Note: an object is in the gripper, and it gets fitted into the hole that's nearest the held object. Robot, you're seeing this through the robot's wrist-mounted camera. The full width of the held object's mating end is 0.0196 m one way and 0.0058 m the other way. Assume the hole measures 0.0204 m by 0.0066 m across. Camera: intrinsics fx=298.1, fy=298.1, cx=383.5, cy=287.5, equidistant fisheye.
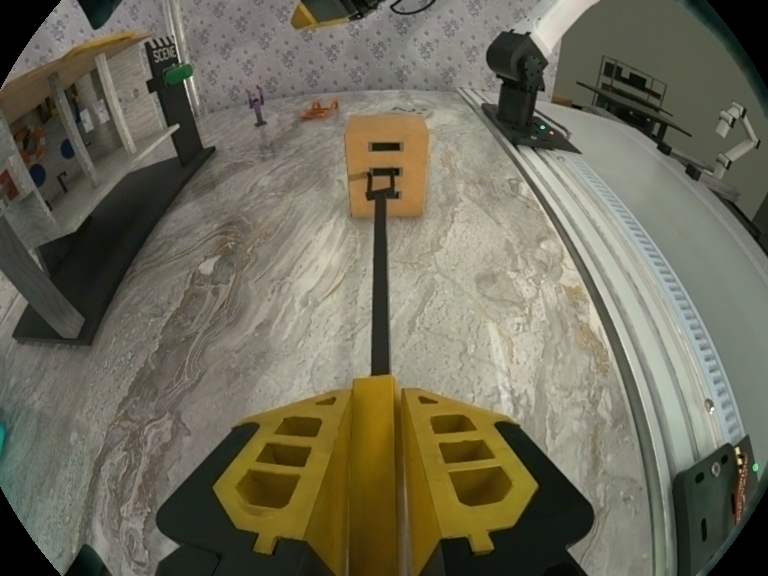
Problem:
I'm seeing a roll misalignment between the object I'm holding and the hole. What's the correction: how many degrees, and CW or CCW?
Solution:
12° CW
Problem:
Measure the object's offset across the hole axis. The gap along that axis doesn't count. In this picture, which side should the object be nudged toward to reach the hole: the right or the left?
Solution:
It should be nudged toward the right.
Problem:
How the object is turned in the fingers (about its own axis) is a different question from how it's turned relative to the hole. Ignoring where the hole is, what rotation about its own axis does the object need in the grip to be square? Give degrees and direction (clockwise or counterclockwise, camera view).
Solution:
13° clockwise
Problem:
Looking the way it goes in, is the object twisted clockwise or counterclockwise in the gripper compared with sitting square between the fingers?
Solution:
It's twisted counterclockwise in the gripper.
